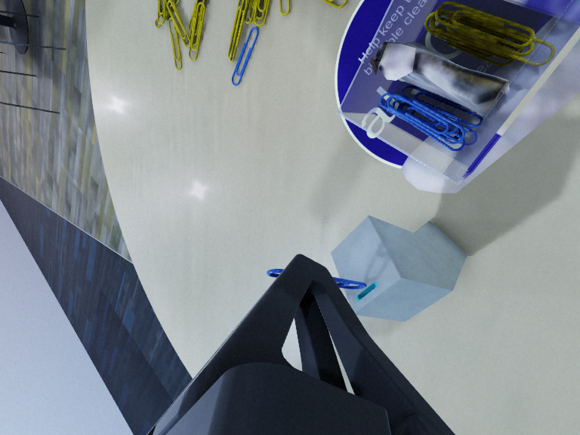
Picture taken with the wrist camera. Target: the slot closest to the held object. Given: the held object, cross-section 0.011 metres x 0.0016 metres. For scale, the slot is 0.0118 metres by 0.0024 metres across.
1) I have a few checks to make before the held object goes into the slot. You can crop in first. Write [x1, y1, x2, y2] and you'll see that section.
[310, 240, 410, 340]
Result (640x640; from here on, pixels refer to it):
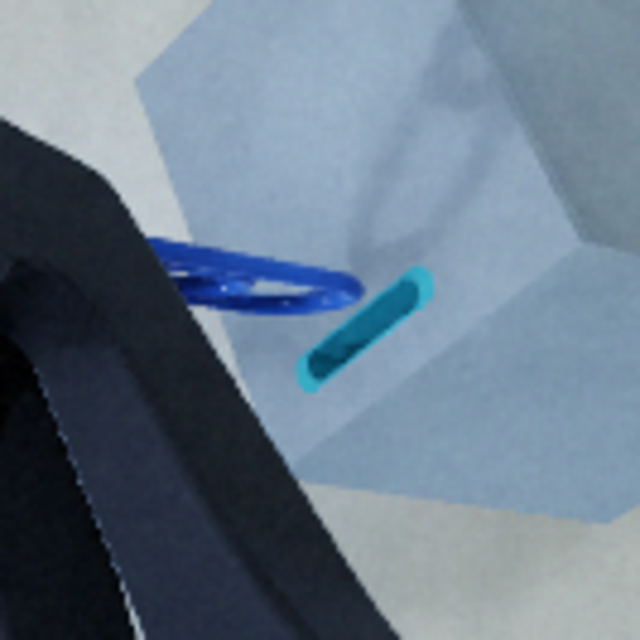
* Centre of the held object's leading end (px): (338, 300)
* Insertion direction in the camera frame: [0.82, 0.26, 0.51]
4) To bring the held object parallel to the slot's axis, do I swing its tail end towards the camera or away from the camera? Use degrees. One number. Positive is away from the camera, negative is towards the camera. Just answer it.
1
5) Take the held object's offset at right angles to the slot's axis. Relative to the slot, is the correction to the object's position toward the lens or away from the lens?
Toward the lens
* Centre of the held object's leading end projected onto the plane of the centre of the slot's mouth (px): (358, 305)
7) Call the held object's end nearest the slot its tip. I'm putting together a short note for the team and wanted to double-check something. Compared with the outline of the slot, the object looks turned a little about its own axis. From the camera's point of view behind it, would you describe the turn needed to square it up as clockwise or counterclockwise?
Counterclockwise
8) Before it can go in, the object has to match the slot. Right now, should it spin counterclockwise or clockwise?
counterclockwise
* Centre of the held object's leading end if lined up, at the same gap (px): (343, 326)
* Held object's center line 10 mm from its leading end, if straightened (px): (239, 279)
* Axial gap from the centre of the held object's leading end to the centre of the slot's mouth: 2 mm
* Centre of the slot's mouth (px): (362, 330)
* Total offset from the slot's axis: 2 mm
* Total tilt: 2°
